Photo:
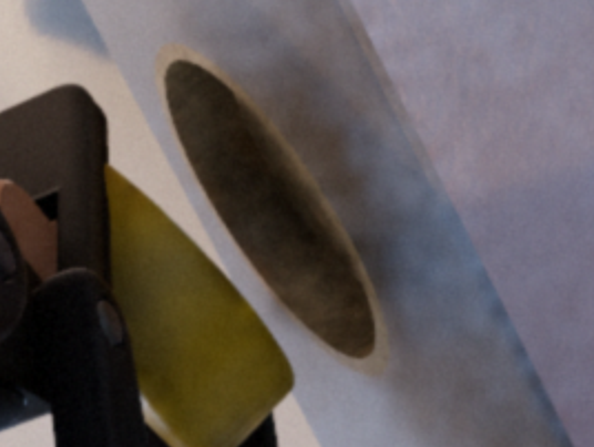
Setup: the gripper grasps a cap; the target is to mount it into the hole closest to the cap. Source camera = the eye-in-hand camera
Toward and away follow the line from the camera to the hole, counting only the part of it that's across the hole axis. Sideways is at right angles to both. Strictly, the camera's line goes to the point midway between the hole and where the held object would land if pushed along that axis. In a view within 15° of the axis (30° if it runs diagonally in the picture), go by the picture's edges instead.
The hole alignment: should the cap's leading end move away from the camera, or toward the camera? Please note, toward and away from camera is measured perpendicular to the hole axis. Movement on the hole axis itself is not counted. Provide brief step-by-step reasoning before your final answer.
Leading end at [179, 259], hole at [262, 208]
Gap along the axis ≈ 10.9 mm
Pushed straight in, it lands at [248, 214]
Its miss has a component of 14.8 px away from the camera
Scale that way ≈ 2.06 px/mm
Offset = 14.8 / 2.06 = 7.2 mm
=> toward
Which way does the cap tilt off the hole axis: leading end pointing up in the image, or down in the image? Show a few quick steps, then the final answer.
Leading end at [179, 259]
10 mm back along its center line: [123, 313]
If it were straight, that would be at [114, 301]
The difference has a component of 14.8 px down in the image
At about 8.1 px/mm, that's 14.8 / 8.1 = 1.8 mm
Its back end leans asin(1.8 / 10) = 10° that way, so its leading end points up in the image
=> up
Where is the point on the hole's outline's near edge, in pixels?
[306, 179]
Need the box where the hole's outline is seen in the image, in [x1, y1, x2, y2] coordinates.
[164, 59, 375, 358]
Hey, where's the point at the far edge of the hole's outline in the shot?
[228, 230]
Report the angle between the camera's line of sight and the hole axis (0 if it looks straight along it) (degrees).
74°
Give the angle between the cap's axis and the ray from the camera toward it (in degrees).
81°
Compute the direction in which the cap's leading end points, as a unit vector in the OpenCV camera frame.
[0.73, -0.64, 0.23]
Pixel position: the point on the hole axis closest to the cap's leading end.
[190, 255]
